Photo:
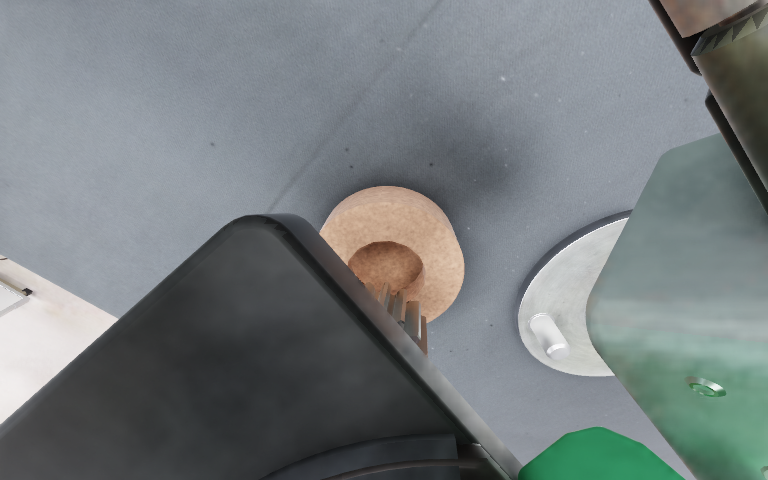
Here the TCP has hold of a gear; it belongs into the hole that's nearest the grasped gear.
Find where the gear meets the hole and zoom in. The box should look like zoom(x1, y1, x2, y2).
zoom(310, 220, 490, 400)
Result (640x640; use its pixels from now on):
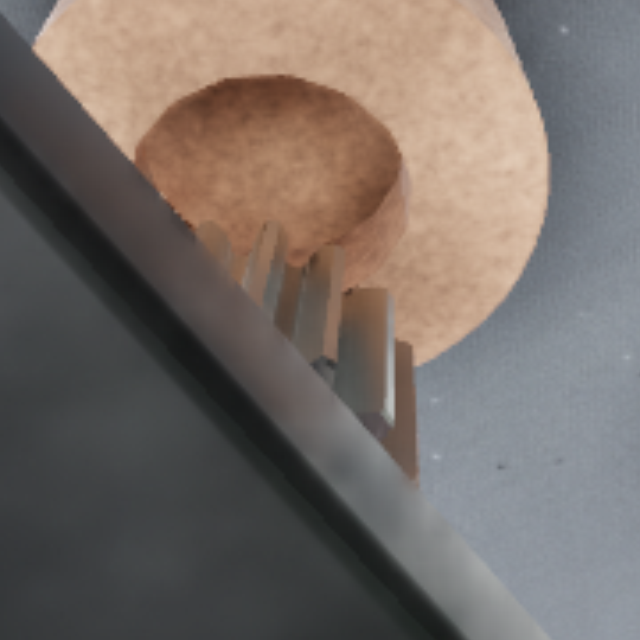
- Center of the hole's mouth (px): (269, 199)
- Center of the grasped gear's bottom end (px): (251, 362)
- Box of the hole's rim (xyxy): [127, 75, 410, 306]
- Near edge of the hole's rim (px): (279, 74)
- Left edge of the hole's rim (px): (127, 187)
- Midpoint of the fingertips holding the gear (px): (221, 407)
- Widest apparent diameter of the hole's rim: 283 px
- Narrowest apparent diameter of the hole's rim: 231 px
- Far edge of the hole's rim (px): (260, 307)
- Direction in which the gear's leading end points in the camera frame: [0.12, -0.29, 0.95]
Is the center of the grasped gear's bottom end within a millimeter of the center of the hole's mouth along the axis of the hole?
No
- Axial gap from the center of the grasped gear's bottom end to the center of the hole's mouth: 31.0 mm
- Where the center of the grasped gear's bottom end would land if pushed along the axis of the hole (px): (263, 220)
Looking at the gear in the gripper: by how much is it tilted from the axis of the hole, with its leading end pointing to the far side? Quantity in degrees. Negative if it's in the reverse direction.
10
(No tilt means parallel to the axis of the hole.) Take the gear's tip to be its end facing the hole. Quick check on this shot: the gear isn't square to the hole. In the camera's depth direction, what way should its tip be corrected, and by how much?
Toward the camera, 10°
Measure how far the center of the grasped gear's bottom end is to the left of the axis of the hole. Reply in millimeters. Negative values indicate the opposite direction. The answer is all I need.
0.6
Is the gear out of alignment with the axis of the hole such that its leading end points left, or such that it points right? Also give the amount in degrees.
Right, 5°
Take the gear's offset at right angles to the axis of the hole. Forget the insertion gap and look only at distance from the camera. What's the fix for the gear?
Move it toward the camera.
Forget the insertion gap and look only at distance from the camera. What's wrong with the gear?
Too far from the camera.
